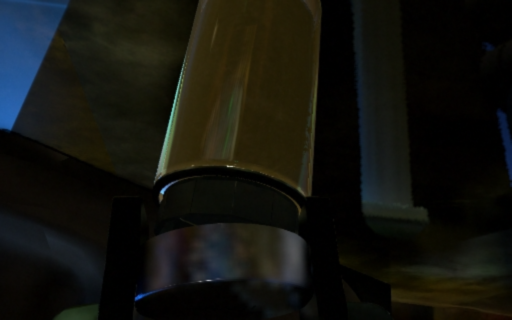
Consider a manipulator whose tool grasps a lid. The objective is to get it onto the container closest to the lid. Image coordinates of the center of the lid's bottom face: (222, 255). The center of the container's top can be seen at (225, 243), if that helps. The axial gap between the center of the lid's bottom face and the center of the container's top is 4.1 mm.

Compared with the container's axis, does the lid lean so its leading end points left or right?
Left

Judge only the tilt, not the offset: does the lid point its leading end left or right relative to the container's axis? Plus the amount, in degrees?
Left, 10°

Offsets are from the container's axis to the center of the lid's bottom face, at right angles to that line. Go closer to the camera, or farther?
Farther.

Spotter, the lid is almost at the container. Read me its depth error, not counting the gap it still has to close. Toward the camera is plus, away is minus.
+1.9 mm
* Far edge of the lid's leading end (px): (219, 280)
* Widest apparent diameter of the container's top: 144 px
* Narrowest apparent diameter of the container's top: 51 px
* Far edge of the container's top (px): (222, 265)
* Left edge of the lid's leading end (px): (135, 258)
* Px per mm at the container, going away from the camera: 1.3
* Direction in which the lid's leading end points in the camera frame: [-0.06, -0.87, 0.50]
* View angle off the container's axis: 70°
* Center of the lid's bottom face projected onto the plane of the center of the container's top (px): (225, 240)
